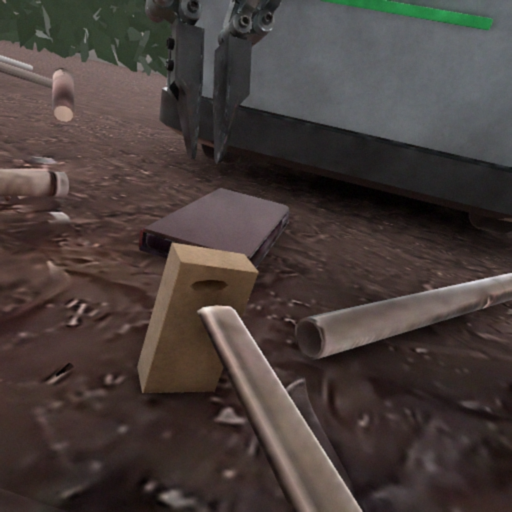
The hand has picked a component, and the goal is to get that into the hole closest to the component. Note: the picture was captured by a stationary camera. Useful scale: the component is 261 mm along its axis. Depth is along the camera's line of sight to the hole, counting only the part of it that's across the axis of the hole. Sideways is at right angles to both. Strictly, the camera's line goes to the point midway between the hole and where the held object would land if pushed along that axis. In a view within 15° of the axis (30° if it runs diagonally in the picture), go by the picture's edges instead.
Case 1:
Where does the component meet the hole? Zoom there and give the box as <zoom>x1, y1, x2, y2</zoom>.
<zoom>170, 250, 320, 400</zoom>
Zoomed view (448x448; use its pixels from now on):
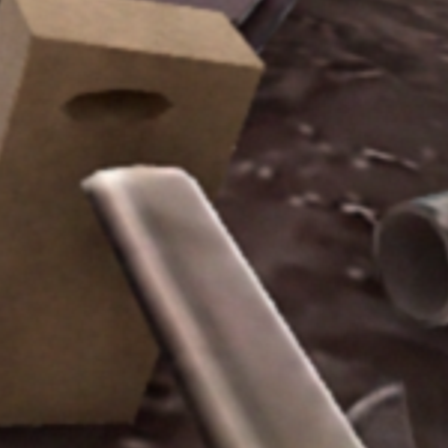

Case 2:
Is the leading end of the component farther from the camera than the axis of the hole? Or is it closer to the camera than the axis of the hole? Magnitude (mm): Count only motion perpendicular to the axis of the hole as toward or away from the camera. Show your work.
Leading end at (138, 181), hole at (117, 106)
Gap along the axis ≈ 11.5 mm
Pushed straight in, it lands at (111, 130)
Its miss has a component of 17.6 px farther from the camera
Scale that way ≈ 6.61 px/mm
Offset = 17.6 / 6.61 = 2.7 mm
Answer: farther, 2.7 mm

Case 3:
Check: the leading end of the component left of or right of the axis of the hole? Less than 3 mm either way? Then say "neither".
neither

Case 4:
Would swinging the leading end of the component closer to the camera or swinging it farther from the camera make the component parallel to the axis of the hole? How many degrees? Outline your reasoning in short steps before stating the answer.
Leading end at (138, 181)
30 mm back along its center line: (229, 345)
If it were straight, that would be at (229, 354)
The difference has a component of 7.1 px closer to the camera
At about 7.33 px/mm, that's 7.1 / 7.33 = 1.0 mm
Its back end leans asin(1.0 / 30) = 2° that way, so its leading end points farther from the camera
Answer: closer, 2 degrees

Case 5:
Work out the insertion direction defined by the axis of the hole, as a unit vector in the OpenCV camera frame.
[-0.37, -0.43, 0.82]

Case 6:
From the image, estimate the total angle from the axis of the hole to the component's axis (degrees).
2 degrees
